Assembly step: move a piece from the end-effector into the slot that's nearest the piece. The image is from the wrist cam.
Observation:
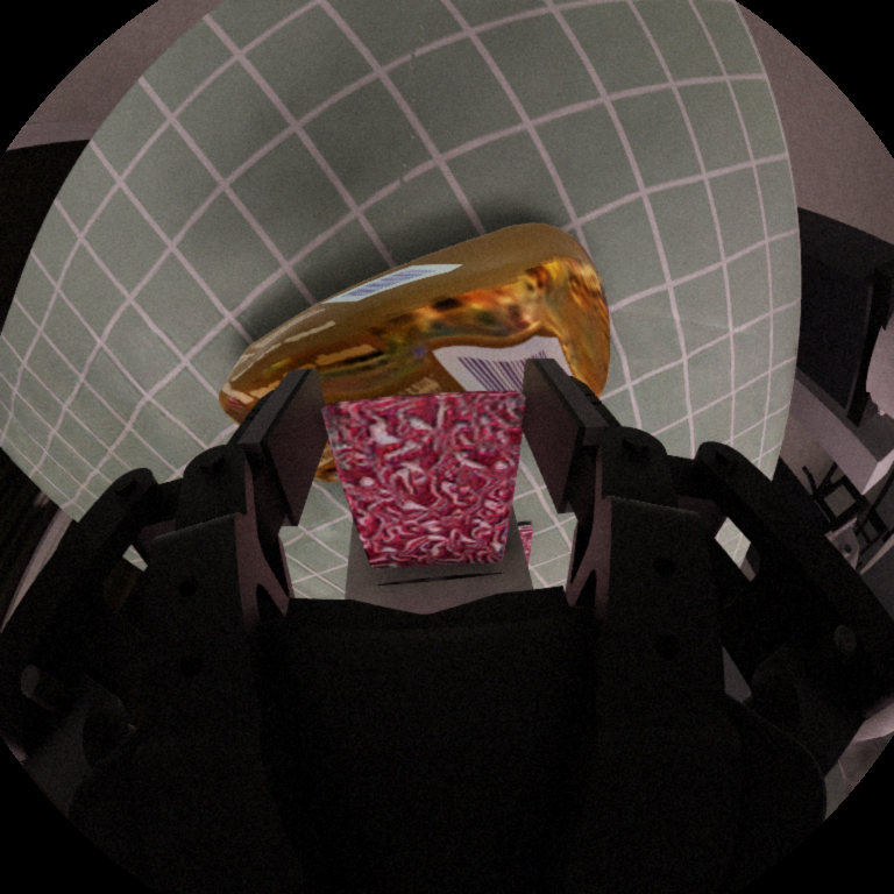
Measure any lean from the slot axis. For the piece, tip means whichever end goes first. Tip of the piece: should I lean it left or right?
Right.
